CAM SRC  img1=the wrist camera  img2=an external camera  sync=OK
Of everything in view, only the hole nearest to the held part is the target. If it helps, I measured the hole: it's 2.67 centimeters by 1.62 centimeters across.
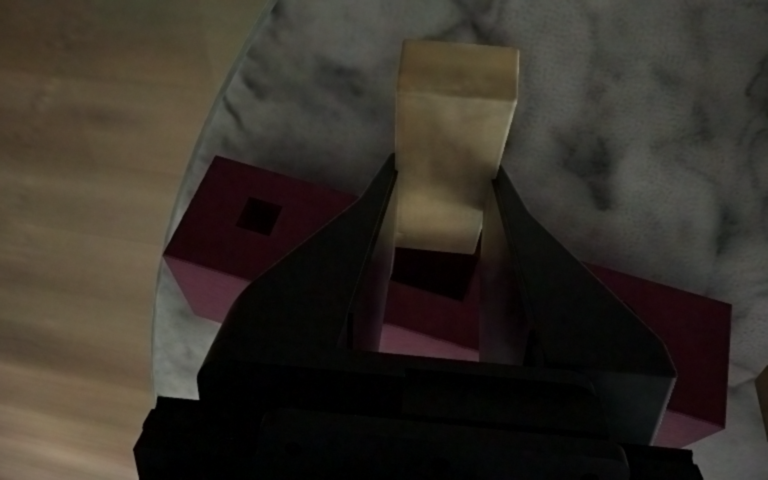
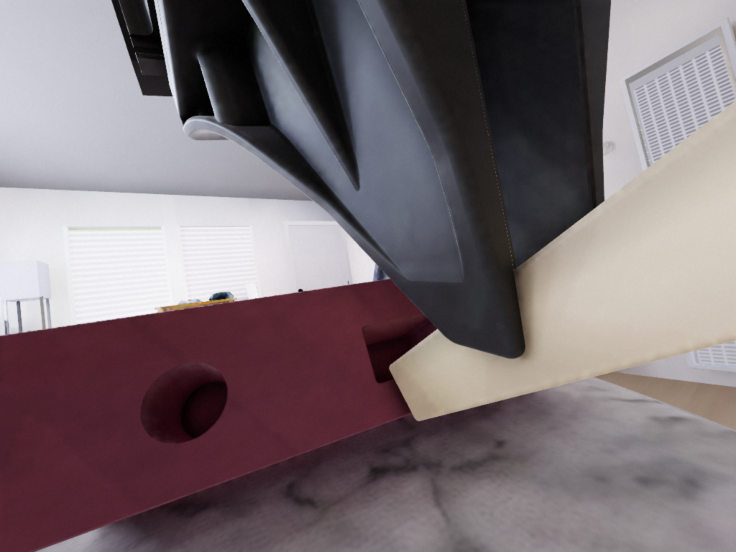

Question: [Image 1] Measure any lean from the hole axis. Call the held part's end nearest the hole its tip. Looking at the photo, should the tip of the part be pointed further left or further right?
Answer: It should be pointed further left.

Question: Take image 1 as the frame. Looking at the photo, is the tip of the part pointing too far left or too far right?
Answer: It's pointing too far right.

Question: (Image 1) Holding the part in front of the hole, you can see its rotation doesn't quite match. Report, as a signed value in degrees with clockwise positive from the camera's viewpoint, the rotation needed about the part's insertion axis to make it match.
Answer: +11 degrees

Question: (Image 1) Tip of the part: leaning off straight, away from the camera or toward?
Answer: Away

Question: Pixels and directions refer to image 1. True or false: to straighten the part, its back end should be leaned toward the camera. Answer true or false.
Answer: false

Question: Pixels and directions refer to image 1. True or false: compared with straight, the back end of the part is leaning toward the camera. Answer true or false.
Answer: true

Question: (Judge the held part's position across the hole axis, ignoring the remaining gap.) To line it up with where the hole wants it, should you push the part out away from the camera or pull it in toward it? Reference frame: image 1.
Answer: Pull in

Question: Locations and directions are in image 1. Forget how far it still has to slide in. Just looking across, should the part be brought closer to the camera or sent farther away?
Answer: closer
